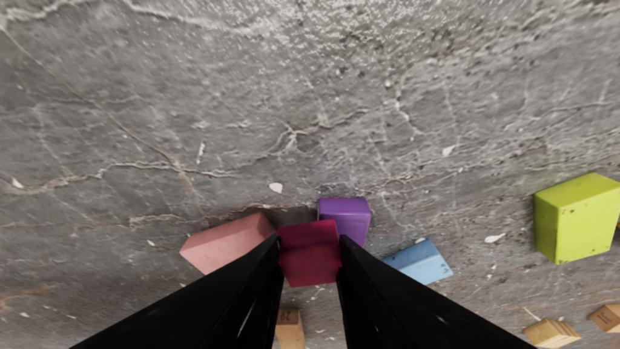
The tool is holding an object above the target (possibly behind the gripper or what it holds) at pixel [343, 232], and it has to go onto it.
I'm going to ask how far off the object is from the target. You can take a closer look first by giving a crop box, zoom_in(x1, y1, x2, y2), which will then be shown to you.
zoom_in(240, 140, 440, 340)
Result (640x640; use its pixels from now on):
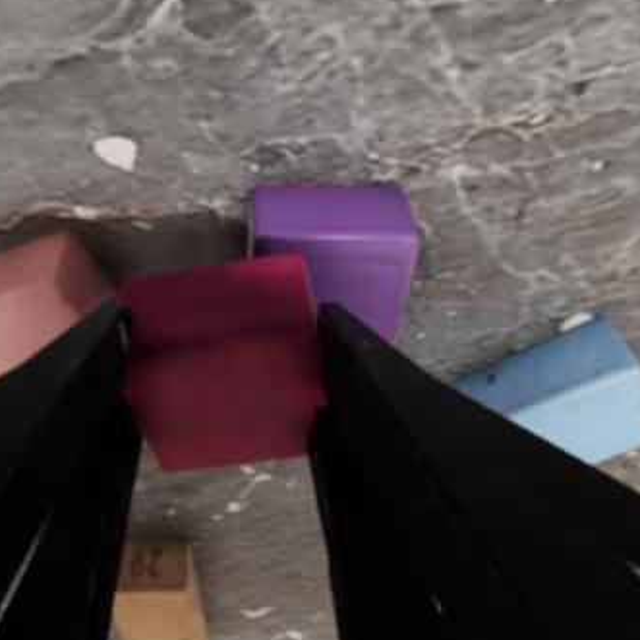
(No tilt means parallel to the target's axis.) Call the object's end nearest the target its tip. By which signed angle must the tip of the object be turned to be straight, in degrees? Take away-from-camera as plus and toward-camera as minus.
-2°
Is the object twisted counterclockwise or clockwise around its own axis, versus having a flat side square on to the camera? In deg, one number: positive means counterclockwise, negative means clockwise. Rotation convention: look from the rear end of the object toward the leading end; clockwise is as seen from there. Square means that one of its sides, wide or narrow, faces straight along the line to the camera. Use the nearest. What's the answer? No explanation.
12
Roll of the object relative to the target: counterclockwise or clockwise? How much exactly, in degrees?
counterclockwise, 13°
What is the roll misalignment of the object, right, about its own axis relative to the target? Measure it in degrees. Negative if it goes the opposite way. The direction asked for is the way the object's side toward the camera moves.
-13
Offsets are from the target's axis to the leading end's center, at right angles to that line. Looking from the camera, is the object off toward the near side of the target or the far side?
Near side
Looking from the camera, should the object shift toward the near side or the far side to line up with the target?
Far side
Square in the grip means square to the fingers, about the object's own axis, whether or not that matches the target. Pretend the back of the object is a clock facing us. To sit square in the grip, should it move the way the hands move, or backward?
It should move the way the hands move, 12°.
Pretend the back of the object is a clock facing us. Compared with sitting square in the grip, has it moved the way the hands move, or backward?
It has moved backward, 12°.
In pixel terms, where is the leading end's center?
[229, 327]
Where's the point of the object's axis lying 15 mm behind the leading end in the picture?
[230, 406]
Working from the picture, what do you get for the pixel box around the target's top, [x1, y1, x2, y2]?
[247, 234, 424, 347]
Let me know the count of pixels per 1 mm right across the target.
5.3
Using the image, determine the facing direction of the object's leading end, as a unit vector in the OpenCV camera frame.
[0.00, -0.48, 0.88]
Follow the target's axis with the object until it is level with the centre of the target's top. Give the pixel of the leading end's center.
[229, 283]
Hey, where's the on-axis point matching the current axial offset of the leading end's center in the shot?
[338, 339]
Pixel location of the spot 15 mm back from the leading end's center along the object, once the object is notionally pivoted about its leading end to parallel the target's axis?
[230, 408]
